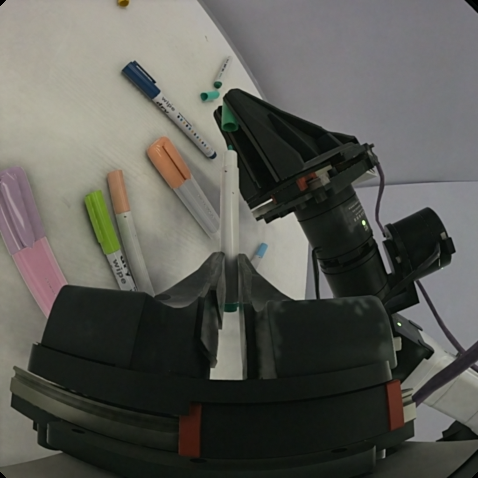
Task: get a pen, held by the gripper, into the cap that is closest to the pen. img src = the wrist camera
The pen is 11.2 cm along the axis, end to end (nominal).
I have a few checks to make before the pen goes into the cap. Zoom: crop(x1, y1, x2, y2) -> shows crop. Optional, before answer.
crop(190, 90, 290, 190)
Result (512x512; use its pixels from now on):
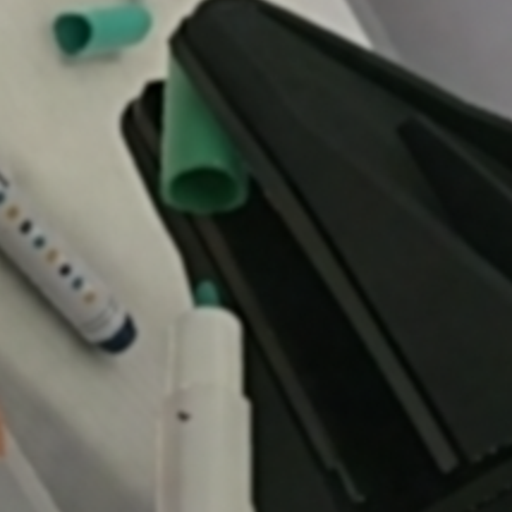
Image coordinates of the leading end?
(206, 283)
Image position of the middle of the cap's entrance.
(204, 189)
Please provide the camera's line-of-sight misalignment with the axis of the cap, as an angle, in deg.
51 degrees
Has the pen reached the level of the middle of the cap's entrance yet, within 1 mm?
no
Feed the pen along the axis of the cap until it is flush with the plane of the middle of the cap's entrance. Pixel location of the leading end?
(206, 203)
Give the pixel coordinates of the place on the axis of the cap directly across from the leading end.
(203, 269)
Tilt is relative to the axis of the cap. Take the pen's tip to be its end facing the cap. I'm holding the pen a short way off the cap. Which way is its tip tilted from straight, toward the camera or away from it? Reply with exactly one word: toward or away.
toward
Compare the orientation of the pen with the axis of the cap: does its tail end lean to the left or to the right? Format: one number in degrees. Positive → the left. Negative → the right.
0
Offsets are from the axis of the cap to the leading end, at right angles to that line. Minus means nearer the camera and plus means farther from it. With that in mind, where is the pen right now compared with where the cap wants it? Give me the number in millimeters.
+3 mm
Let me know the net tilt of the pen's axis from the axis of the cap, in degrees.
5 degrees
